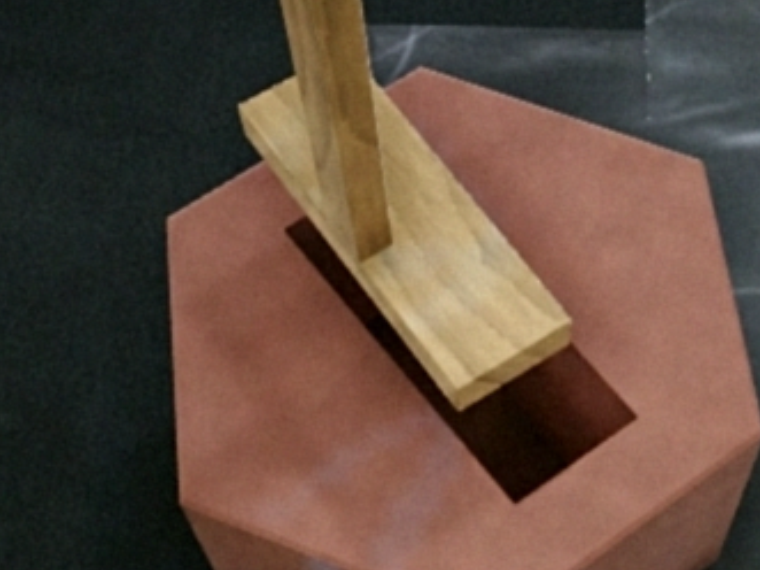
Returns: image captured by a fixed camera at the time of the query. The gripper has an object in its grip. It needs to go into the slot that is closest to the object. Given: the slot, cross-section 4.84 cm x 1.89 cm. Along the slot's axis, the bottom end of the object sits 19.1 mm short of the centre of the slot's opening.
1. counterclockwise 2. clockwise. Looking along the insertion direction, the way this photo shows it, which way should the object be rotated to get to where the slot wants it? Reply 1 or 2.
1

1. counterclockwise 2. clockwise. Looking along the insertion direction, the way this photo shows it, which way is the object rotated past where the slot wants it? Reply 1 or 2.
2

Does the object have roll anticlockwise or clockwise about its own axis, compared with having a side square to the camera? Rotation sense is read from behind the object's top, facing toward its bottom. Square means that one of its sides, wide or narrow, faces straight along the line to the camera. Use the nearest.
Anticlockwise

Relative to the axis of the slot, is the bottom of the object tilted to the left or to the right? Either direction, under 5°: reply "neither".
neither

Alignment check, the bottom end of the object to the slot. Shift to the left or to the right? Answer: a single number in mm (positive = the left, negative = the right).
-5

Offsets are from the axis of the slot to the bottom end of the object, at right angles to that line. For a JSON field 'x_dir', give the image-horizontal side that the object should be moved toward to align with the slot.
right
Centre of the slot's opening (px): (455, 320)
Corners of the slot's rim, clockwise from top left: (283, 229), (403, 155), (638, 417), (514, 505)
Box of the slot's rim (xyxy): [283, 155, 638, 505]
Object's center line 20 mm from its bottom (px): (387, 117)
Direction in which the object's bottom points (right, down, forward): [0.00, 0.39, 0.92]
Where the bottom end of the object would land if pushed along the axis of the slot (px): (412, 324)
